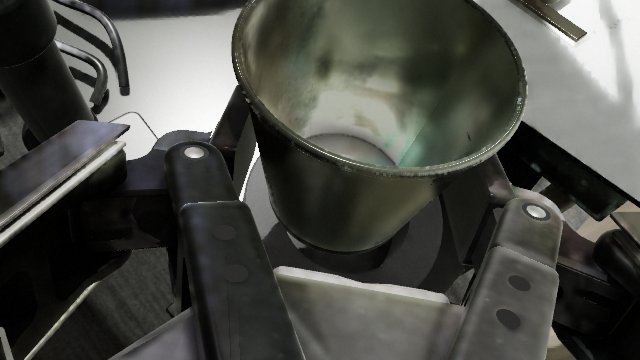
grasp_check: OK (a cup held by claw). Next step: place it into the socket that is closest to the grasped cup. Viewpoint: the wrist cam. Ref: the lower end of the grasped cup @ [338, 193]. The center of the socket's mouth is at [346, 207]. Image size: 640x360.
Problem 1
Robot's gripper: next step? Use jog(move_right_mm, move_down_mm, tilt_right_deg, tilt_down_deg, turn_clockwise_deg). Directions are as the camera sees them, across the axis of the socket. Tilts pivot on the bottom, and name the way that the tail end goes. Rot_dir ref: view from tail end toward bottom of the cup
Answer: jog(11.9, -7.9, 4, 10, 0)
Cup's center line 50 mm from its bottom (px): [369, 90]
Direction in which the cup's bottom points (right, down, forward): [-0.13, 0.55, 0.83]
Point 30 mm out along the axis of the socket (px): [368, 178]
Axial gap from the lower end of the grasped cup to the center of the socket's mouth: 33 mm
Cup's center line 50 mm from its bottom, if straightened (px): [385, 119]
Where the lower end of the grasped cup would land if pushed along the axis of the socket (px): [318, 224]
